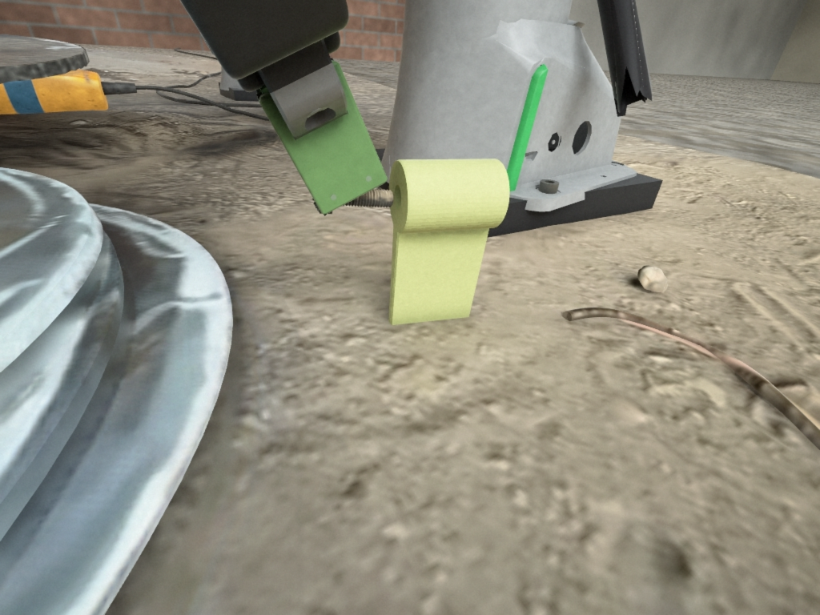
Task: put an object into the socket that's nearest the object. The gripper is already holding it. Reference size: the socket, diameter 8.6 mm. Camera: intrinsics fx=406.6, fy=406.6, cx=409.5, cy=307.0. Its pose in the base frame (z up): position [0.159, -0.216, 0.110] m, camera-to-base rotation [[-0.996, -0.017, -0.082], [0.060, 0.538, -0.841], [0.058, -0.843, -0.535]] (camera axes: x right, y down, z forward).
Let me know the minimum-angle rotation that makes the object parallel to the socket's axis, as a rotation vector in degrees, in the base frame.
[-1, 5, -1]

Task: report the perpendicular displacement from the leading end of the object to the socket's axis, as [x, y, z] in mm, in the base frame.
[0.0, 0.1, 0.4]

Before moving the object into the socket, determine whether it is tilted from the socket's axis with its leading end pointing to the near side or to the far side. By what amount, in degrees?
2.2° to the far side

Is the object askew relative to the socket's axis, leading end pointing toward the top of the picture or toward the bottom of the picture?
Down

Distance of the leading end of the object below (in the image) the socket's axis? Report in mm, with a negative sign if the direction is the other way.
0.3

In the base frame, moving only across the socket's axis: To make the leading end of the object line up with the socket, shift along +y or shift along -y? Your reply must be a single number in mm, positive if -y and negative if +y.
-0.1
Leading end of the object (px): [391, 198]
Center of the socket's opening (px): [397, 197]
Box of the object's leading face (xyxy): [388, 189, 393, 207]
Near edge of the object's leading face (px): [393, 198]
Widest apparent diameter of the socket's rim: 26 px
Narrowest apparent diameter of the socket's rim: 7 px
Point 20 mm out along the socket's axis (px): [339, 199]
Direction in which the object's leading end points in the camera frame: [0.94, -0.05, 0.33]
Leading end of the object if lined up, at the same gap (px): [391, 197]
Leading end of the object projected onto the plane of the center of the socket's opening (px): [397, 198]
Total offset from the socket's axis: 0.4 mm
